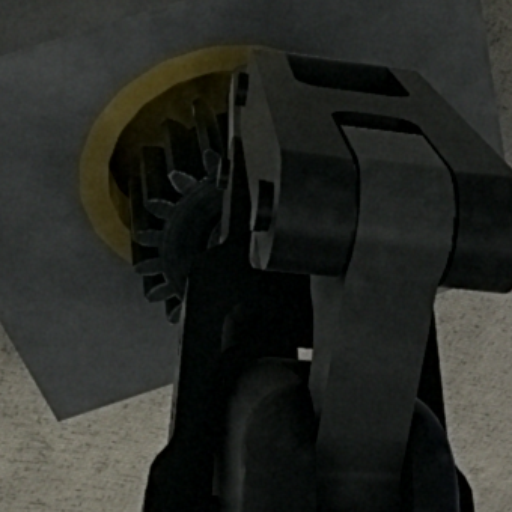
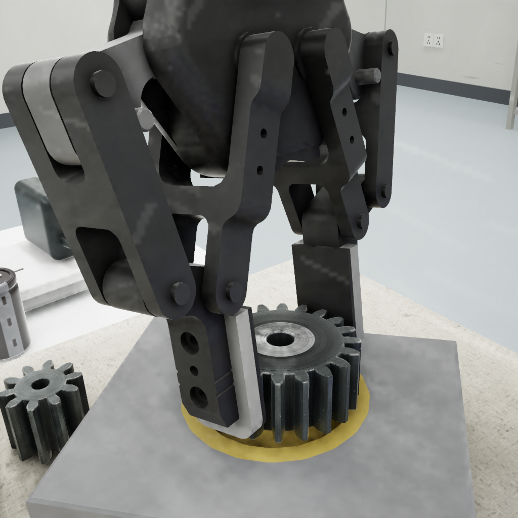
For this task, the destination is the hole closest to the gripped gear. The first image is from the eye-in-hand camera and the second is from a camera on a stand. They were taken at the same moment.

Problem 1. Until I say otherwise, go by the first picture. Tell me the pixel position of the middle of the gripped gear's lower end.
(247, 189)
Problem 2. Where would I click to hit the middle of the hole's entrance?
(229, 172)
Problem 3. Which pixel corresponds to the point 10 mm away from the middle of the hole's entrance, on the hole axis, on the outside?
(236, 200)
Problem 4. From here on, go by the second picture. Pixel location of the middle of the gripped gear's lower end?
(280, 392)
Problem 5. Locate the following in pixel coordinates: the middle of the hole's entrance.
(274, 393)
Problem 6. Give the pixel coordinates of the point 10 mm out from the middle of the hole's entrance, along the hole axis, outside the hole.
(274, 368)
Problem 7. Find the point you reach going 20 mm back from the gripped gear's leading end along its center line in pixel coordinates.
(280, 338)
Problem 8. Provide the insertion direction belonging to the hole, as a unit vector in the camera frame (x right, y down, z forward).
[0.04, 0.90, 0.44]
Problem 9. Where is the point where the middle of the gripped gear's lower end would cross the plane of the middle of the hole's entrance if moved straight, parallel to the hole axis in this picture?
(280, 400)
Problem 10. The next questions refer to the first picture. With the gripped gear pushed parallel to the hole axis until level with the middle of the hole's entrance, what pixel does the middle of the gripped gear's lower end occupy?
(245, 179)
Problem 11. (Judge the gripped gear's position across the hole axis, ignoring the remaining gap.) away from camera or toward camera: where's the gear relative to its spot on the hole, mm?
away from camera, 3.1 mm
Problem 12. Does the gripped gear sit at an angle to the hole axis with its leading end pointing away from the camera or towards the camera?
Away
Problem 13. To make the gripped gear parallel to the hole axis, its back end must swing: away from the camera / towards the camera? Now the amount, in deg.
Away, 4°
